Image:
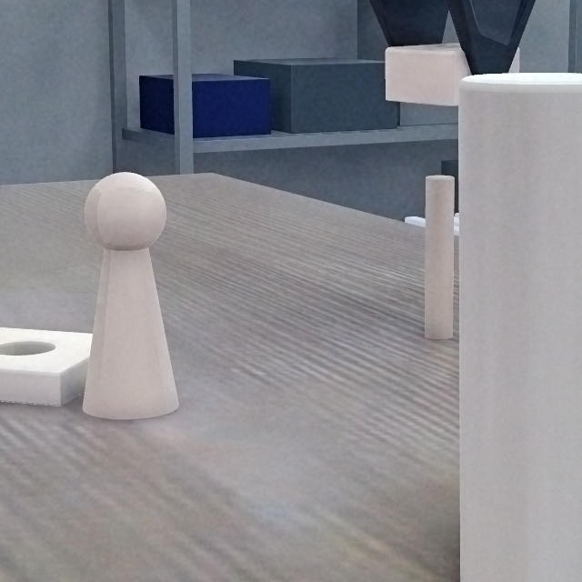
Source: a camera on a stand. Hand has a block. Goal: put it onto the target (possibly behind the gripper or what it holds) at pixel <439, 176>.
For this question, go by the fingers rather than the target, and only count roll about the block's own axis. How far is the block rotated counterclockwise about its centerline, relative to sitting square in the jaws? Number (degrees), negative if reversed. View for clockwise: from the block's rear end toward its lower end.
1
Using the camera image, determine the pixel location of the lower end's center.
(452, 99)
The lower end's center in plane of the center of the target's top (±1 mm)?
no
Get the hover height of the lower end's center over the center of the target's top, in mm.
23.1 mm
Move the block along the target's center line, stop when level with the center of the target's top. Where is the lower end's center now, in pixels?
(451, 176)
